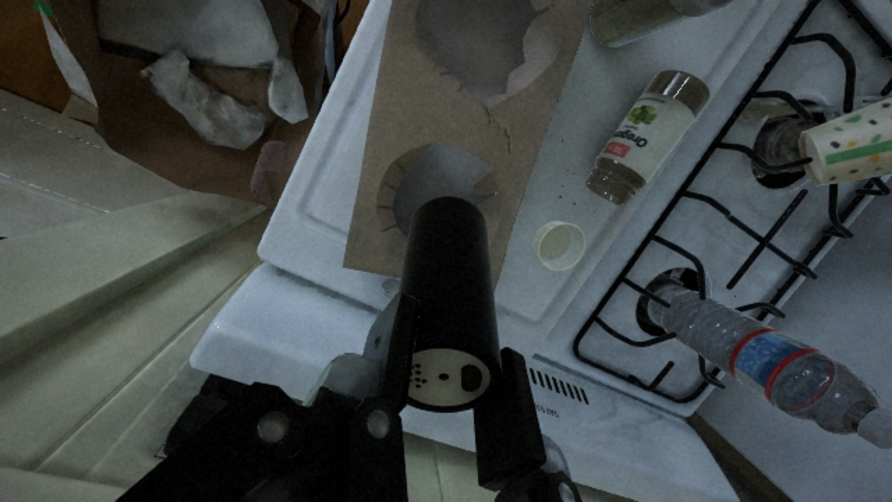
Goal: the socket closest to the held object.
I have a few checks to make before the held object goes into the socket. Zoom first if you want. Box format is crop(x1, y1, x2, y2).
crop(300, 20, 650, 370)
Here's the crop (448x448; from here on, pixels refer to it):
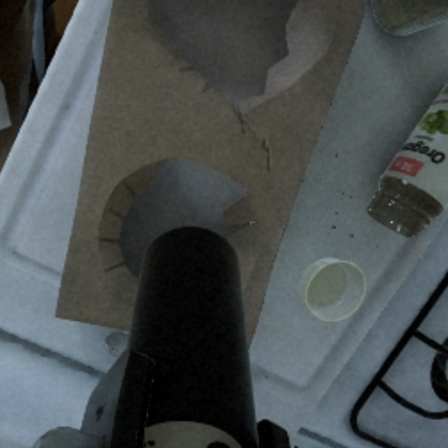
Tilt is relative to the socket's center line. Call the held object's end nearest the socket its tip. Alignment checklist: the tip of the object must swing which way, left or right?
left
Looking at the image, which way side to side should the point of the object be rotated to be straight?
Left
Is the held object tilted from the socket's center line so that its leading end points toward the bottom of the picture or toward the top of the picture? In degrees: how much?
up, 15 degrees
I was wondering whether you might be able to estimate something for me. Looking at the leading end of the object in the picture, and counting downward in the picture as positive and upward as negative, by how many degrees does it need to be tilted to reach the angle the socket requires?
+15°
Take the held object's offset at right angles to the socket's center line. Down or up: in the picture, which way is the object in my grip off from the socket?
down
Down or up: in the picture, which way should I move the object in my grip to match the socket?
up
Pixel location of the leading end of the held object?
(190, 269)
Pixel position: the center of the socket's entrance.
(181, 243)
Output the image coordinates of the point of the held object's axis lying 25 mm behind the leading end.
(189, 304)
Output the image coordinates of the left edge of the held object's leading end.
(141, 267)
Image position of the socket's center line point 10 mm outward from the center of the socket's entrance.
(184, 247)
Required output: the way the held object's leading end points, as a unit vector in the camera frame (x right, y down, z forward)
[0.03, -0.56, 0.83]
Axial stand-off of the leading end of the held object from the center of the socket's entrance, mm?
Can't tell exactly when looking along the axis: about 20 to 43 mm. A side view would help.
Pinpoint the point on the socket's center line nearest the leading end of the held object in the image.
(195, 262)
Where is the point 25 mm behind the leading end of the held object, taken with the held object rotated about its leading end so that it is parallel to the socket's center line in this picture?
(201, 287)
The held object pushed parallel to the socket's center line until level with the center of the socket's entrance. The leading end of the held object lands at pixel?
(177, 249)
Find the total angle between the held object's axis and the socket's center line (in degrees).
19 degrees
